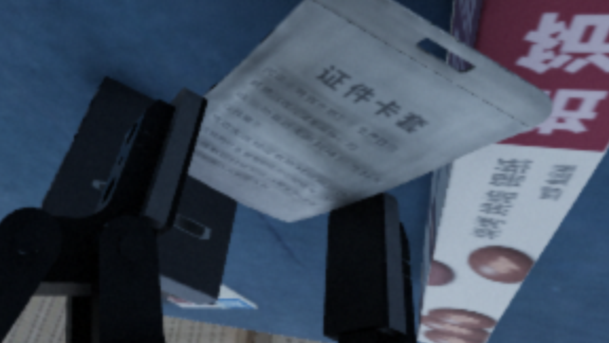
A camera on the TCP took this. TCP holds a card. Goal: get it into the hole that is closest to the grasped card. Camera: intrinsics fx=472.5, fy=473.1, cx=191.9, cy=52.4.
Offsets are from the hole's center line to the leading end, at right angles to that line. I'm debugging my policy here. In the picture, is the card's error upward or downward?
Downward
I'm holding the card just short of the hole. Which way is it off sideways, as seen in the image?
Left.
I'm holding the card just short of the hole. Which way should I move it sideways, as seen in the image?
Right.
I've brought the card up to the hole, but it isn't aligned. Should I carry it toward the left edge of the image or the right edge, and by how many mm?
The right edge, 8 mm
